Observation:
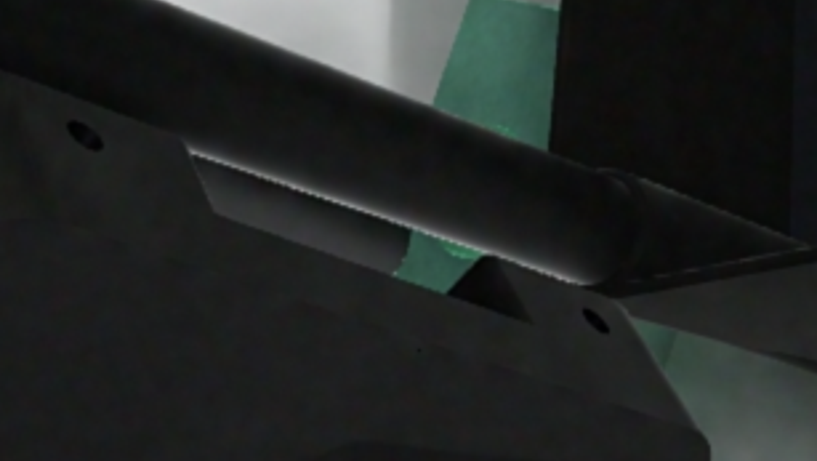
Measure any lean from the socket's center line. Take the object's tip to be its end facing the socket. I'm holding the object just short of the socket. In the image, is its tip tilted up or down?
Down

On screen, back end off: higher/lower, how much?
Higher, 2°

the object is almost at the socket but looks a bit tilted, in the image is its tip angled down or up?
its tip is angled down.

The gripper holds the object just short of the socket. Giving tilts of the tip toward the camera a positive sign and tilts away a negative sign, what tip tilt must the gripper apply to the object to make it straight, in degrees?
-2°

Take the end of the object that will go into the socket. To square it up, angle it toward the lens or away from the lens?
Away from the lens

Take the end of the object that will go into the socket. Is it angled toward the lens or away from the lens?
Toward the lens

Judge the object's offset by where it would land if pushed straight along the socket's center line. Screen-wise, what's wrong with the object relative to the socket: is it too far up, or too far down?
It's too far down on the screen.

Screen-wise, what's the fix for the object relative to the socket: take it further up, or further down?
Take it further up on the screen.
